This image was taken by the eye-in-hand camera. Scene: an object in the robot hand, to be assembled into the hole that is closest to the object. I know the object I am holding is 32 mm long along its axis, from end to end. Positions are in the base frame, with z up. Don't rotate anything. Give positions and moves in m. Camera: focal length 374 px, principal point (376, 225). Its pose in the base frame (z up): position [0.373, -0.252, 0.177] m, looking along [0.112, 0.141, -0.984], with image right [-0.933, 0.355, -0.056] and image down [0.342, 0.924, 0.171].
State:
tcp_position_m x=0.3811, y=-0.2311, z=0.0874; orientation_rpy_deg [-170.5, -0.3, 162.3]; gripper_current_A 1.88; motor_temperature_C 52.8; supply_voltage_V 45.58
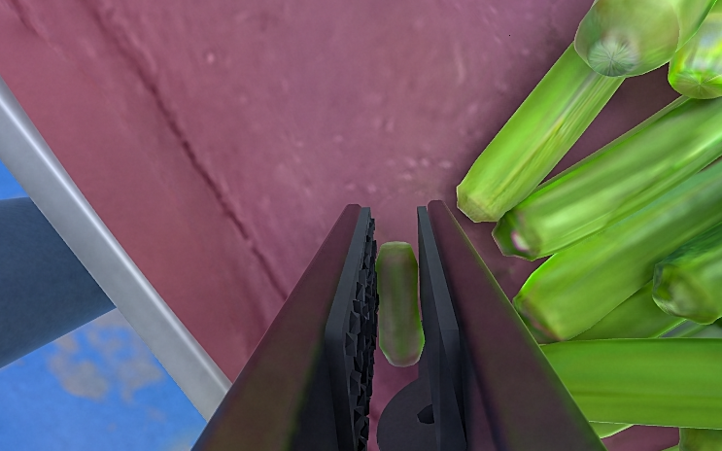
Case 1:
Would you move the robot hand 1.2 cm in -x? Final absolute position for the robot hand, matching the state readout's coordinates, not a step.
x=0.3691, y=-0.2311, z=0.0874
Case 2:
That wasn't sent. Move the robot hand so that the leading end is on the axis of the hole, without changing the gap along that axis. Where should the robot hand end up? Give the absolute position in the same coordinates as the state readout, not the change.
x=0.3758, y=-0.2311, z=0.0921
